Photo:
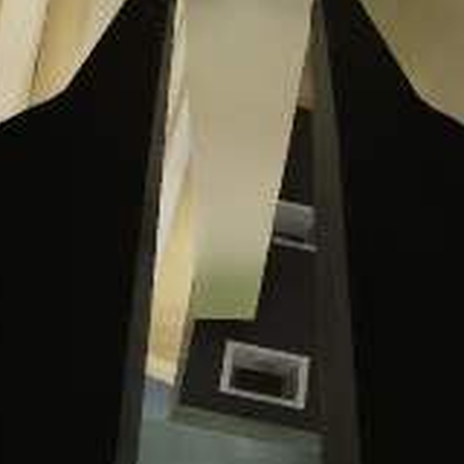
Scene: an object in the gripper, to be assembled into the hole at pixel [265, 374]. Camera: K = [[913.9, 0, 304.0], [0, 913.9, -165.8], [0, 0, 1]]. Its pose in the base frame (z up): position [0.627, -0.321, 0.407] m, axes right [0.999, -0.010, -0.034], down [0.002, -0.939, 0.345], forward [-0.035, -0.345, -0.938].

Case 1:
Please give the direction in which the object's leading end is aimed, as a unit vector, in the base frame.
[-0.11, -0.86, -0.51]

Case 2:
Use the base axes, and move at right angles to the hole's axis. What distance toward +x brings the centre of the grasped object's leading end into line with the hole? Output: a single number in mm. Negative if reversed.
12.4

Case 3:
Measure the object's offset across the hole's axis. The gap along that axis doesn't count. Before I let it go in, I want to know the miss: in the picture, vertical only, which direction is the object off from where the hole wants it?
Up

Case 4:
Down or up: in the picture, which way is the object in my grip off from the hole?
up

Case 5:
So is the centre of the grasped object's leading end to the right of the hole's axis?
no

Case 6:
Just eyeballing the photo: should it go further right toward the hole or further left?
It should go further right.

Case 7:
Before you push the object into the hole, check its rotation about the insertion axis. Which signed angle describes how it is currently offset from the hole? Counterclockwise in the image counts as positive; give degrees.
+9°

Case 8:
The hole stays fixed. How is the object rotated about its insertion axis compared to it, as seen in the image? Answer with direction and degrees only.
counterclockwise 9 degrees

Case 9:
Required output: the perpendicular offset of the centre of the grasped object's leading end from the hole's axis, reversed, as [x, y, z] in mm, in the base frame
[12.4, -8.8, 9.3]
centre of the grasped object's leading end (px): (224, 305)
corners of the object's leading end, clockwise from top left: (196, 292), (254, 293), (253, 319), (194, 318)
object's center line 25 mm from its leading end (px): (226, 280)
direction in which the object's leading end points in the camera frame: [-0.09, 0.63, 0.77]

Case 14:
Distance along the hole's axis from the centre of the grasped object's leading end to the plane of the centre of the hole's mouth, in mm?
Hard to tell from nearly end-on: roughly 0 to 25 mm. A side view would help.
